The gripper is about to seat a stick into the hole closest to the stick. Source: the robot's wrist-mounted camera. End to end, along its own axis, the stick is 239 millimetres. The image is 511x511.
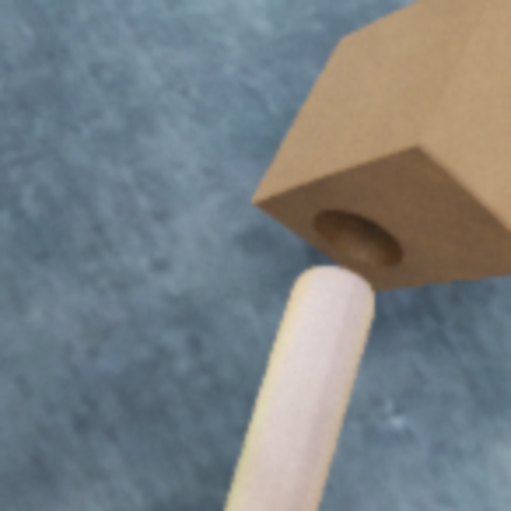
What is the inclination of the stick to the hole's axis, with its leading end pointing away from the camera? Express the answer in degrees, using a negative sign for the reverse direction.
6.1
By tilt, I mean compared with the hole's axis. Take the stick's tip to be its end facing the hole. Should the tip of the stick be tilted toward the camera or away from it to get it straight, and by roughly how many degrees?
Toward the camera, 6.1°
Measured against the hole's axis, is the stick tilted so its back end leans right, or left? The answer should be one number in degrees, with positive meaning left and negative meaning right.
-8.2
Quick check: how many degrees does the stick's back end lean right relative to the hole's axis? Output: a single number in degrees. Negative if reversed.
8.2
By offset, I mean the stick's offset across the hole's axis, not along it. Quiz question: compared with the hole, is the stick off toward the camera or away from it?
Away from it
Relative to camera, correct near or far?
Near
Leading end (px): [339, 279]
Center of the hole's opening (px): [358, 238]
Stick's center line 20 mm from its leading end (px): [314, 370]
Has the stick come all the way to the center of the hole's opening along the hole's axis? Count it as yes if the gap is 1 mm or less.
No
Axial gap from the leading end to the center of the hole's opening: 8 mm
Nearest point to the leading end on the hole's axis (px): [341, 272]
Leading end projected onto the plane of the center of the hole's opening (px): [355, 245]
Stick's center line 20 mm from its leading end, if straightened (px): [297, 368]
